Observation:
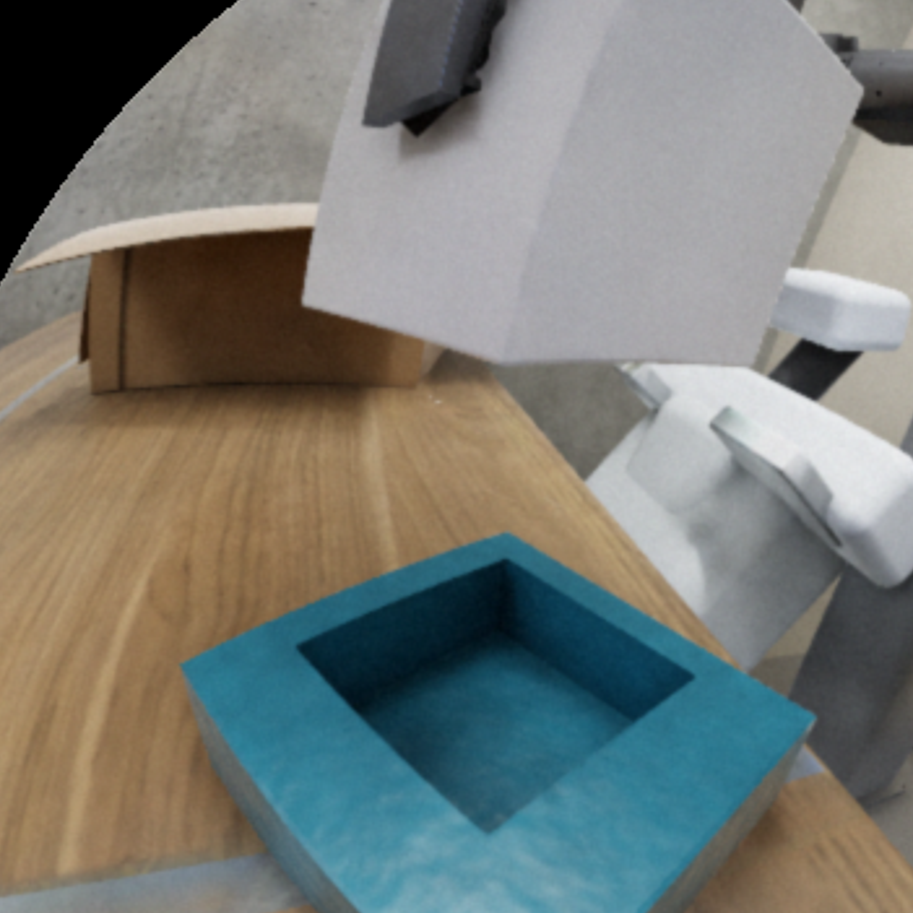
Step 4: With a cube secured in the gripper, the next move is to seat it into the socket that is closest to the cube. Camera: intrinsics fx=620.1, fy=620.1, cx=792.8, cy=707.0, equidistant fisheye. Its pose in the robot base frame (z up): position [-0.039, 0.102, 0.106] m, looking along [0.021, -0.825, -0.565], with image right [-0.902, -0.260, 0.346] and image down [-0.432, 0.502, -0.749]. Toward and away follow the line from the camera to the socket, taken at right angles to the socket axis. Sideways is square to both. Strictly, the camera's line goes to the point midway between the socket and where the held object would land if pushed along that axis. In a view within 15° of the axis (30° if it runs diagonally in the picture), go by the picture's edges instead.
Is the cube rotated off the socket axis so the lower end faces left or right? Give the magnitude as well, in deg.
0°
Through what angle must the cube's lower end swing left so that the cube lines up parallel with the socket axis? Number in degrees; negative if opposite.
0
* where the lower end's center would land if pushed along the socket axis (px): [478, 639]
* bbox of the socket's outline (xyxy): [294, 558, 697, 835]
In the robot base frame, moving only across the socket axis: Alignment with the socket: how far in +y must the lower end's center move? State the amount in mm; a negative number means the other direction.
+3
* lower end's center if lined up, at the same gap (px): [549, 331]
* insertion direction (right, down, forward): [-0.35, 0.75, 0.56]
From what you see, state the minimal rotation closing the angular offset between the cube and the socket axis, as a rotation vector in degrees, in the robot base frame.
[1, 0, 0]
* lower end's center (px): [526, 323]
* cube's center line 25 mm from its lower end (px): [561, 197]
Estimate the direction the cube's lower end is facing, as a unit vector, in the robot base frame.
[0.00, -0.01, -1.00]
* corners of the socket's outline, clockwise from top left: [294, 646], [507, 558], [697, 676], [487, 835]
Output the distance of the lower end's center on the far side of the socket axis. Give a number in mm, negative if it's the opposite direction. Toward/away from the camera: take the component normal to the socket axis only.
+8
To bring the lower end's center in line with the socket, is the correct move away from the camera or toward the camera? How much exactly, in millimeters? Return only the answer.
toward, 8 mm
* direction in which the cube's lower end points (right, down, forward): [-0.34, 0.75, 0.57]
